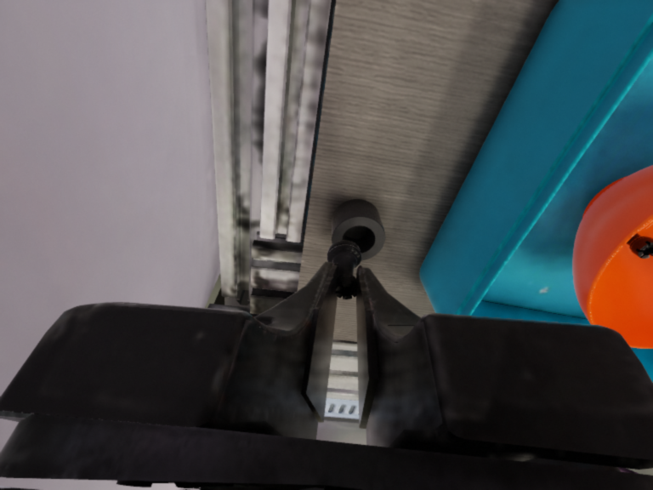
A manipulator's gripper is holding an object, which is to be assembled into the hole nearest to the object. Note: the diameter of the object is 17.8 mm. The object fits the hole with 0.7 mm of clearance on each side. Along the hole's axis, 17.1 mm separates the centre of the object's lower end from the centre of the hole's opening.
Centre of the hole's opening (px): (358, 240)
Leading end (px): (343, 252)
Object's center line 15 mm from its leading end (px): (345, 272)
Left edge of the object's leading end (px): (327, 254)
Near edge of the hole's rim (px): (357, 225)
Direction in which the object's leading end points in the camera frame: [-0.01, -0.64, 0.76]
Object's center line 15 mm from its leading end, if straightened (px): (345, 270)
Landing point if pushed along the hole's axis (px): (342, 235)

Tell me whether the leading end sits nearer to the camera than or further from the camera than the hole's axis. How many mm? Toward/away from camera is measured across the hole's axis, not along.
4.7 mm nearer

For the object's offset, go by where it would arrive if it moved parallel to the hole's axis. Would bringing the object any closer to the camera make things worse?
Yes

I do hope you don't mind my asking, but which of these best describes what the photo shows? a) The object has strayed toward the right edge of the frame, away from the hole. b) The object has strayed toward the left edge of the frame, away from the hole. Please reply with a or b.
b

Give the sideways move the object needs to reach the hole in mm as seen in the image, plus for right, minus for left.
+8.9 mm

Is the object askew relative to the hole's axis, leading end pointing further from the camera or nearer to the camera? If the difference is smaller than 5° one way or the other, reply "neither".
Nearer
